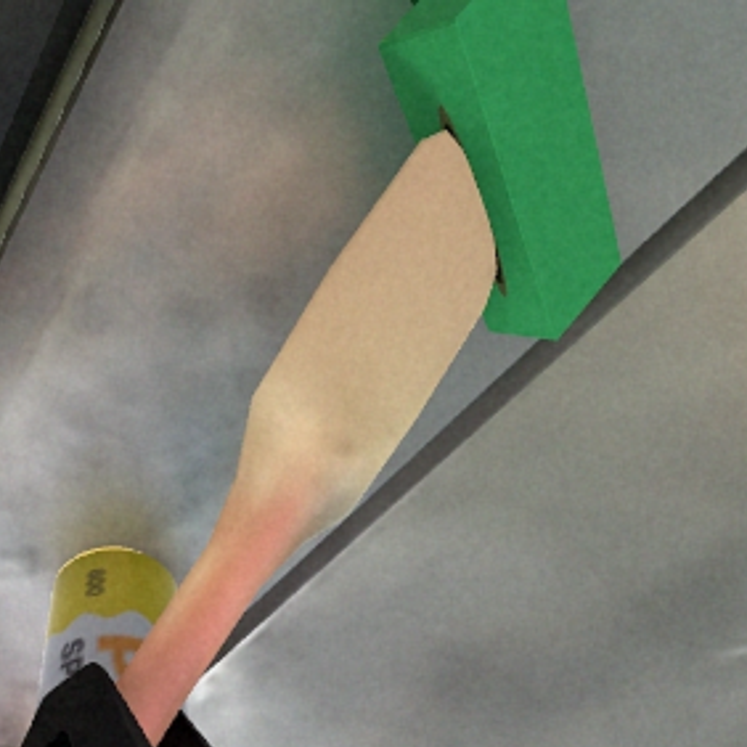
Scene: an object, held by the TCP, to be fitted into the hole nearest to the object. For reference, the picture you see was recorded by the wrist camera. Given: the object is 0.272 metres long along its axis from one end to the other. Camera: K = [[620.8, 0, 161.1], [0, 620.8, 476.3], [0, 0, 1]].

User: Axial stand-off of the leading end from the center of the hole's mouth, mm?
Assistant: 5 mm

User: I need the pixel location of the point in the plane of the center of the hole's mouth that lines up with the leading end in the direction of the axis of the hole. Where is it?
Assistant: x=492, y=182

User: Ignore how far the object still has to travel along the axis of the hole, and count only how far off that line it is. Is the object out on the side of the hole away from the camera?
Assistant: No

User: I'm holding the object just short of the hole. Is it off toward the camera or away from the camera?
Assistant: It's off toward the camera.

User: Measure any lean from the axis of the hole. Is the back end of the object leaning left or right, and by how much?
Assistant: Right, 7°

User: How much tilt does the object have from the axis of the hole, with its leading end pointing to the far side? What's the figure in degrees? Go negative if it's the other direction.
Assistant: 7

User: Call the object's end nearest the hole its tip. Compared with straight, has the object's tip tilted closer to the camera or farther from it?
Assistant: Farther from the camera.

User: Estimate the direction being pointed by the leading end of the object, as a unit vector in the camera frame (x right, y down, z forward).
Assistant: [0.57, -0.79, 0.23]

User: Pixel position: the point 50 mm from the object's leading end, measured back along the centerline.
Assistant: x=380, y=345

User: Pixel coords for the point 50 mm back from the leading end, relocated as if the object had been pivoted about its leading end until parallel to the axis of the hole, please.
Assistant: x=351, y=341

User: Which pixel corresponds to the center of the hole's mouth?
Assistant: x=475, y=210

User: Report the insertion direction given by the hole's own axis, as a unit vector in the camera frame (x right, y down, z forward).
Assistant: [0.67, -0.74, 0.10]
